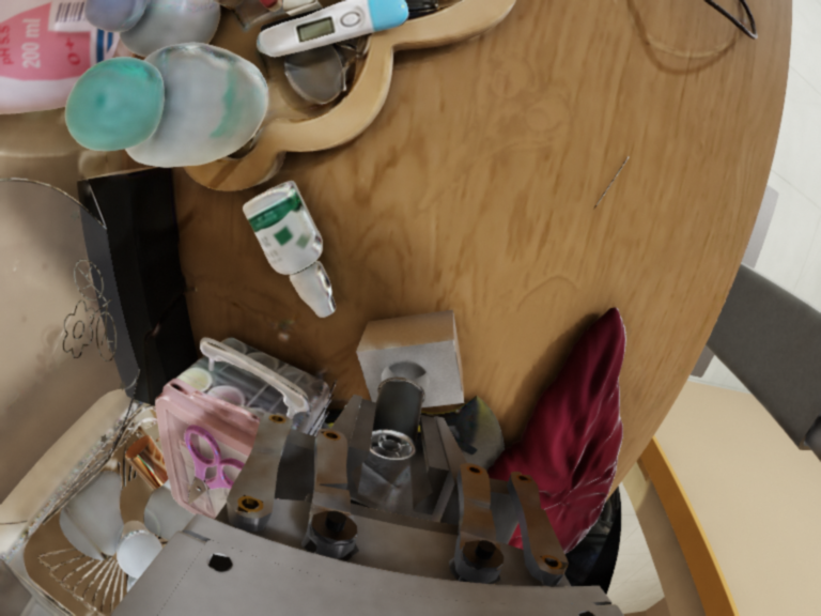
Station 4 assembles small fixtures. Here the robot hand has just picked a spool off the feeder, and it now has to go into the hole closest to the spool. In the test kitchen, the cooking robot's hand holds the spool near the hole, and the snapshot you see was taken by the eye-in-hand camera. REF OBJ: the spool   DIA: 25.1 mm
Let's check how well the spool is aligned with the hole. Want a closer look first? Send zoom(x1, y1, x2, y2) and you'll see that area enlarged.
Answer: zoom(340, 330, 480, 470)
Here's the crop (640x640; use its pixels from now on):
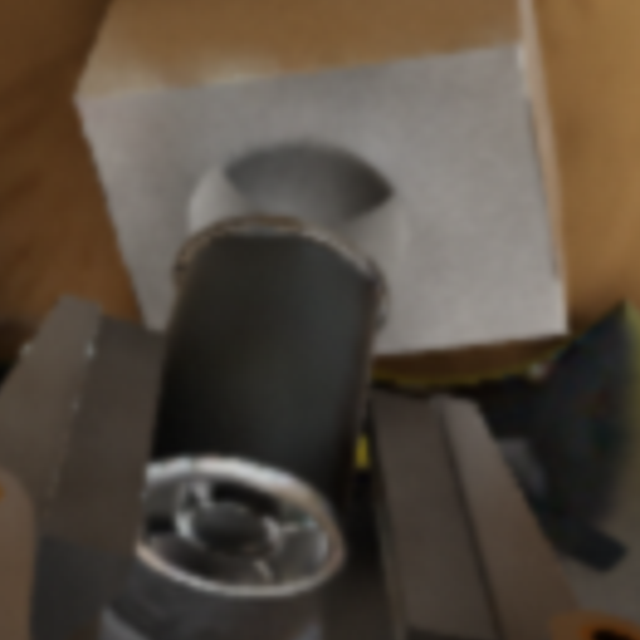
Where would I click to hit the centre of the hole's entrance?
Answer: [297, 231]
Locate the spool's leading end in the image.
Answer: [281, 289]
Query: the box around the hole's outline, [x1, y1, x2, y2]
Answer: [188, 138, 408, 318]
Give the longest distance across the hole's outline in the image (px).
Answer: 220 px
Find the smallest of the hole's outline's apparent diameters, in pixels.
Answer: 178 px
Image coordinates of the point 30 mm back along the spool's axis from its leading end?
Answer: [234, 508]
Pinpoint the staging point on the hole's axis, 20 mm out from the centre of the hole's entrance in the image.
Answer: [280, 337]
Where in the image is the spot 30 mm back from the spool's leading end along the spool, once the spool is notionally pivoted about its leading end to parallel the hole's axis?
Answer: [250, 469]
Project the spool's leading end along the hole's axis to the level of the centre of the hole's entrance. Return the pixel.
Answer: [290, 234]
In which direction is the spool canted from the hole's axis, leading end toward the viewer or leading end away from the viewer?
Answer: Toward
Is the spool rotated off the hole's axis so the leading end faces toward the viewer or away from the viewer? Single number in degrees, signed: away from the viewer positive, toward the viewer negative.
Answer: -13
